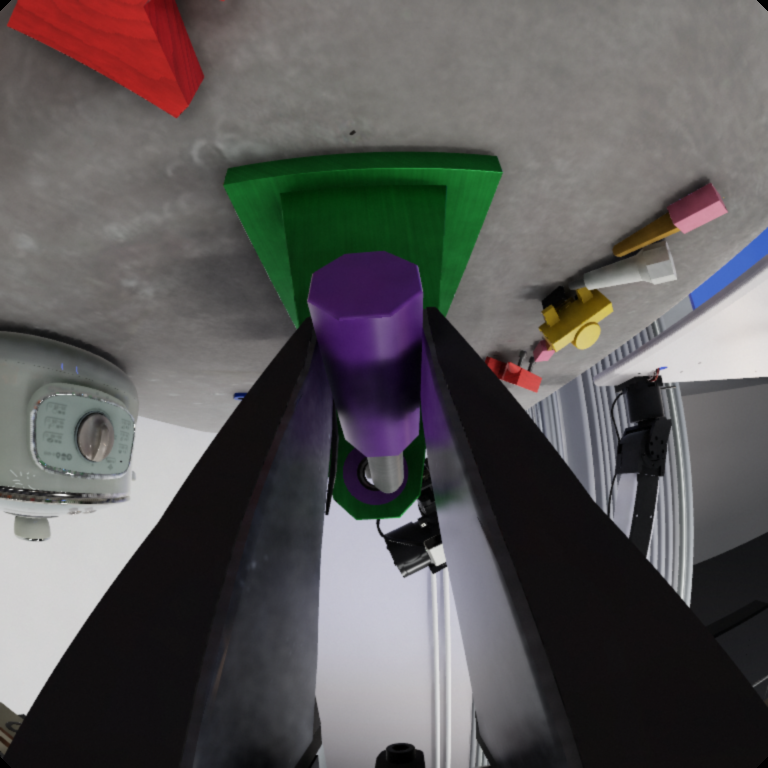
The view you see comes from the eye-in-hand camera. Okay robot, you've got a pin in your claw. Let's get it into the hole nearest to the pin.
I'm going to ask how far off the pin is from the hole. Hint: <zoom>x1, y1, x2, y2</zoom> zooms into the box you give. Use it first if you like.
<zoom>320, 410, 450, 540</zoom>
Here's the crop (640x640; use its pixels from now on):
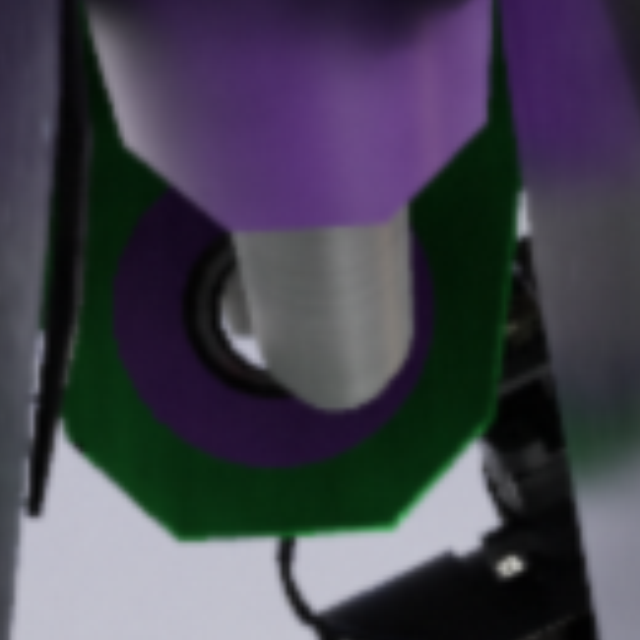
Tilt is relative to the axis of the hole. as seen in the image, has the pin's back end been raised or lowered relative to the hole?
it's been raised.
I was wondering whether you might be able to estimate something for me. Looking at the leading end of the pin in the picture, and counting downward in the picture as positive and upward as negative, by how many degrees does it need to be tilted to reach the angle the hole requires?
-23°
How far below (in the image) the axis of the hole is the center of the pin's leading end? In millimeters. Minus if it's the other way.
2.8
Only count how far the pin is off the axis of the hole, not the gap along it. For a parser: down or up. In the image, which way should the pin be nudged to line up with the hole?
up
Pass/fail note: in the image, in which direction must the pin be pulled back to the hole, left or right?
Left
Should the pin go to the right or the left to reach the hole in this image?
The left
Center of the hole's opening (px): [274, 308]
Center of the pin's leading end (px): [337, 360]
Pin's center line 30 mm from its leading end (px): [301, 61]
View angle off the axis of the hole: 2°
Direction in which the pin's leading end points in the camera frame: [0.06, 0.62, 0.78]
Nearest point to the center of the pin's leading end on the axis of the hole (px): [271, 307]
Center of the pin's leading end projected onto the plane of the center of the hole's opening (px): [336, 359]
